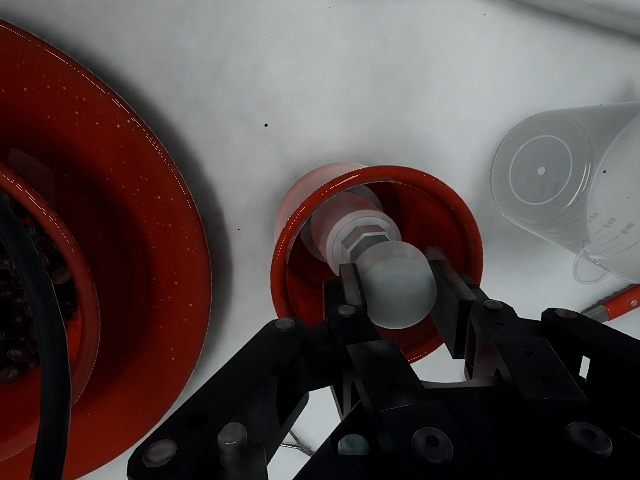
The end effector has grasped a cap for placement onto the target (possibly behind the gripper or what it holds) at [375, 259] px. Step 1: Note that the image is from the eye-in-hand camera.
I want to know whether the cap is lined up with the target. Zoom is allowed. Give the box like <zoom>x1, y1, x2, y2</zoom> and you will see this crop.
<zoom>310, 200, 460, 350</zoom>
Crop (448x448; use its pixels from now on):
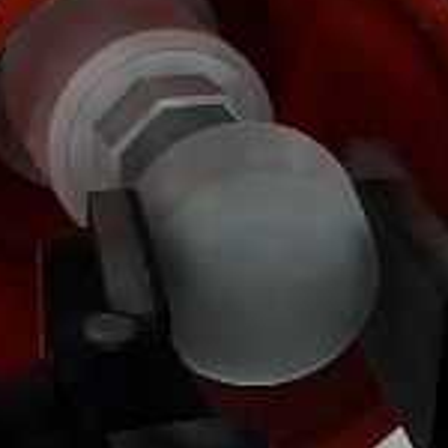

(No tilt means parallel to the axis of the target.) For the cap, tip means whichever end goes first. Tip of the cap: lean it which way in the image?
Left

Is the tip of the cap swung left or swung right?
It's swung right.

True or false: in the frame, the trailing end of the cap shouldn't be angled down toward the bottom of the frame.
True

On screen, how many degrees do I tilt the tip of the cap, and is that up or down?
4.2°, down

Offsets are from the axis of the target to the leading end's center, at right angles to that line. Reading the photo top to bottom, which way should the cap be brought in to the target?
Toward the top

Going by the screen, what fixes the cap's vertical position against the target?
Bring it higher

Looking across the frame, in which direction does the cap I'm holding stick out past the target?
To the right.

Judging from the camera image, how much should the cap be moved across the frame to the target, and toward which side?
1.4 mm toward the left

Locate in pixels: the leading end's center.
(240, 233)

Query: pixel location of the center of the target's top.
(194, 177)

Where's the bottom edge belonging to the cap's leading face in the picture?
(233, 338)

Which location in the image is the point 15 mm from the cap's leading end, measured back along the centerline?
(263, 286)

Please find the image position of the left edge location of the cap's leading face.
(121, 233)

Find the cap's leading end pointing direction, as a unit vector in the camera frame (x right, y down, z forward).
[-0.03, -0.35, 0.94]

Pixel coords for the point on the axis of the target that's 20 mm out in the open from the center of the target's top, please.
(239, 226)

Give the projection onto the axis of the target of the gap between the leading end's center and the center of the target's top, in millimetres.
16.9 mm

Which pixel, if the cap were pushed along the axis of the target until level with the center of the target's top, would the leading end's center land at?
(202, 191)
